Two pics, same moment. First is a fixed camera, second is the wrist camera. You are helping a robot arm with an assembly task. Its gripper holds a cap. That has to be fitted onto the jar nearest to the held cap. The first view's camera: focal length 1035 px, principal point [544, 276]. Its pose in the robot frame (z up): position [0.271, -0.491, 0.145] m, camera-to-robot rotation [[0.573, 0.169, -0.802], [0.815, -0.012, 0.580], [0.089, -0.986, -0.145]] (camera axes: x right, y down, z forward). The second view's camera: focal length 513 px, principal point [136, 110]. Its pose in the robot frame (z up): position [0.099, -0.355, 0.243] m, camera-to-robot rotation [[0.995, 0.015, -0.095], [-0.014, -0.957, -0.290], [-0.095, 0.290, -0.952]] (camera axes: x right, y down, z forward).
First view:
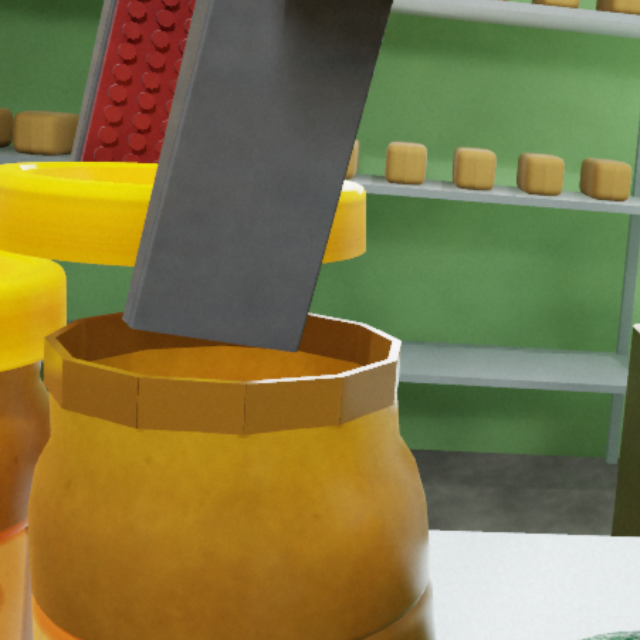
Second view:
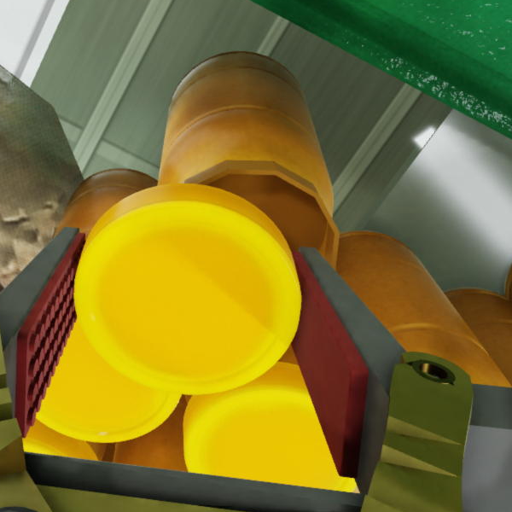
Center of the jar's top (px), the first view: [233, 339]
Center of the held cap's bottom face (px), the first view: [184, 241]
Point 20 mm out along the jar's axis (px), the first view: [239, 210]
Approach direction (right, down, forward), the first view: [-0.09, 0.99, 0.14]
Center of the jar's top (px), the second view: [247, 250]
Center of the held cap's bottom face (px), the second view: [185, 280]
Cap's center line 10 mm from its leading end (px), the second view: [184, 305]
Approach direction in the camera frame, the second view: [0.10, -0.29, 0.95]
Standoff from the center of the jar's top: 12.6 mm
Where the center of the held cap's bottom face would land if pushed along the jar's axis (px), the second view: [185, 255]
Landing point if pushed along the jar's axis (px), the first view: [181, 316]
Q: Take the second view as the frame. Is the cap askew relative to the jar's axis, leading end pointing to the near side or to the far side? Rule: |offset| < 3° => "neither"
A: neither
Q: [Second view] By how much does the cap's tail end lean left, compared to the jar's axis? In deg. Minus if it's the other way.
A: +1
